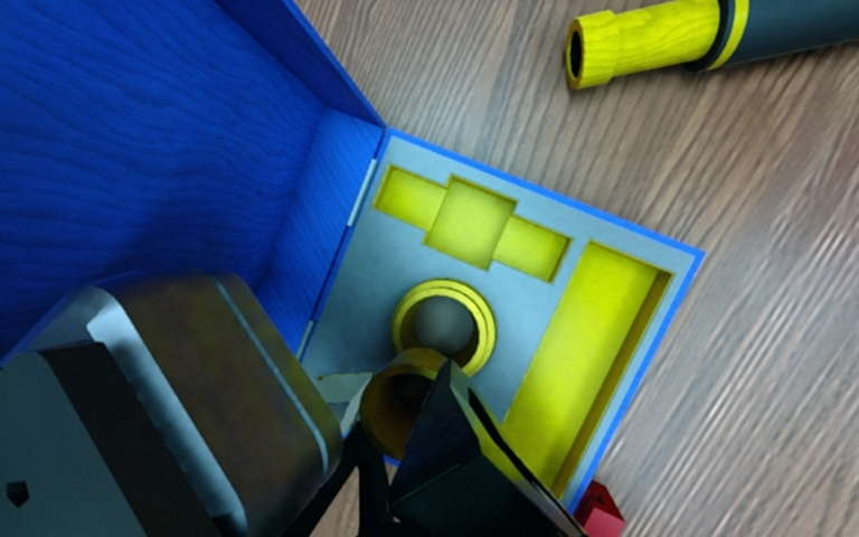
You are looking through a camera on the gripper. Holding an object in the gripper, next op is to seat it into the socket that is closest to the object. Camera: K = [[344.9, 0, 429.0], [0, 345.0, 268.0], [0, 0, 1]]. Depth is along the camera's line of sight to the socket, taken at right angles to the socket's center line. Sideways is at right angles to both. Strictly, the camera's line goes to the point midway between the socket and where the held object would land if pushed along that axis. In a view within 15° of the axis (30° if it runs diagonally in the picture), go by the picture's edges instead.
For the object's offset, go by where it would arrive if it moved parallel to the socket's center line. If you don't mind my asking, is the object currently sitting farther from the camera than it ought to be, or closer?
farther
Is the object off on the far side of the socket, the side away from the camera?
Yes
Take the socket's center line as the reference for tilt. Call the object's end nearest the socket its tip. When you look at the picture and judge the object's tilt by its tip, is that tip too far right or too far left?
The tip is too far left.
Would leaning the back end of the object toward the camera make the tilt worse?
No
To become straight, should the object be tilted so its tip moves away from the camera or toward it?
It should be tilted so its tip moves away from the camera.
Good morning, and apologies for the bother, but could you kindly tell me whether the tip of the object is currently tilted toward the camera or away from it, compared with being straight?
Toward
